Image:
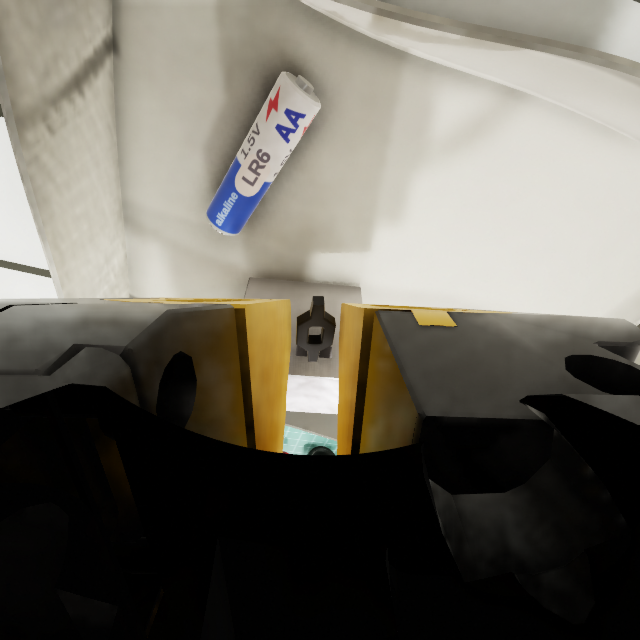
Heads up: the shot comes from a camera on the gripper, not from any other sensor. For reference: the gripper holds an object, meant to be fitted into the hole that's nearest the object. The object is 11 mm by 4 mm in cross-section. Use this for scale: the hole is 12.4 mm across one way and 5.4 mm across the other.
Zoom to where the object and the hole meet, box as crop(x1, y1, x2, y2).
crop(220, 270, 380, 430)
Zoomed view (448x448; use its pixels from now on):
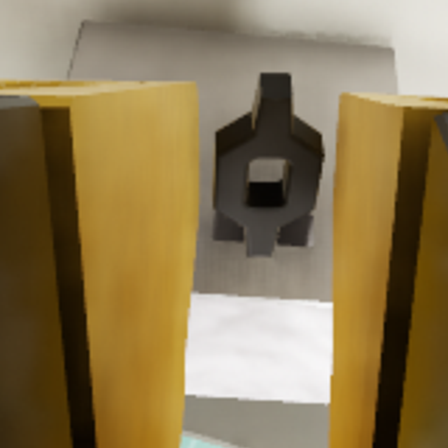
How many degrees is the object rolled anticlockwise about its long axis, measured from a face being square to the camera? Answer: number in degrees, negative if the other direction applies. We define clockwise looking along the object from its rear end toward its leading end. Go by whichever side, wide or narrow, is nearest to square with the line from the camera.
8
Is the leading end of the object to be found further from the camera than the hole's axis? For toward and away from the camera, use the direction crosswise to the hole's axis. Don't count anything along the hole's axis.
no
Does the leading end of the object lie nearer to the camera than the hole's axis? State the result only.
yes
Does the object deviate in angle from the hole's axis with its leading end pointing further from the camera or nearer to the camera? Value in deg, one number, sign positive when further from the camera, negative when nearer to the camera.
0
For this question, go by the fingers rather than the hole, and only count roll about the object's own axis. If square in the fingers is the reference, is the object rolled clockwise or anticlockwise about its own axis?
anticlockwise
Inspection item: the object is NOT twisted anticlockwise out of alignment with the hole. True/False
False
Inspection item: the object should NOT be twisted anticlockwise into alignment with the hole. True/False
True
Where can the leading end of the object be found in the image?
(258, 244)
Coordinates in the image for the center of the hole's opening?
(263, 226)
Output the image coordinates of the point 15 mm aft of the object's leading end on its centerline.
(268, 150)
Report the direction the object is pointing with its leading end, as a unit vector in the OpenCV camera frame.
[-0.09, 0.72, 0.69]
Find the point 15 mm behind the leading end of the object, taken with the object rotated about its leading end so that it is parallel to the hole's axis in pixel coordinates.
(270, 151)
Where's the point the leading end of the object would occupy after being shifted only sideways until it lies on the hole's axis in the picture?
(267, 198)
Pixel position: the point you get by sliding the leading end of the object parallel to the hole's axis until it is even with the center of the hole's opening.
(254, 272)
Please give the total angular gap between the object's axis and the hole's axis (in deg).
1°
